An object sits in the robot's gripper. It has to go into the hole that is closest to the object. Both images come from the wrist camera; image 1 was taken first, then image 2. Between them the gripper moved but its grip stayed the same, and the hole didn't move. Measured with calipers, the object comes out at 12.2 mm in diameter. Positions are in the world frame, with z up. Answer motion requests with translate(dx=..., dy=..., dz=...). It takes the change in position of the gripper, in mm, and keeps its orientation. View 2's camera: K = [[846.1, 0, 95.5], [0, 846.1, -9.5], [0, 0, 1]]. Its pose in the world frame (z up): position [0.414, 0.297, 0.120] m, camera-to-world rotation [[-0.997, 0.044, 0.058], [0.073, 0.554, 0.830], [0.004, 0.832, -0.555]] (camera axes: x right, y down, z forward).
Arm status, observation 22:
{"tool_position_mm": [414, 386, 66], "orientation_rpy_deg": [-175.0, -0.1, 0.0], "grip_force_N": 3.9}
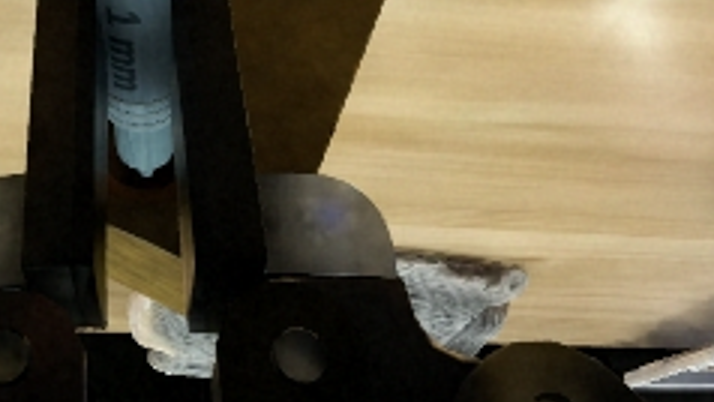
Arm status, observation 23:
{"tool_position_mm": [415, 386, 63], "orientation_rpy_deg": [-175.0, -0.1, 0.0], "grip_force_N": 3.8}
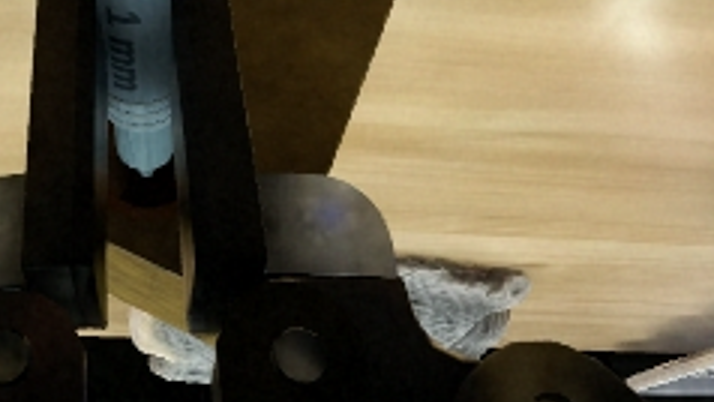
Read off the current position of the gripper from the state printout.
[415, 386, 63]
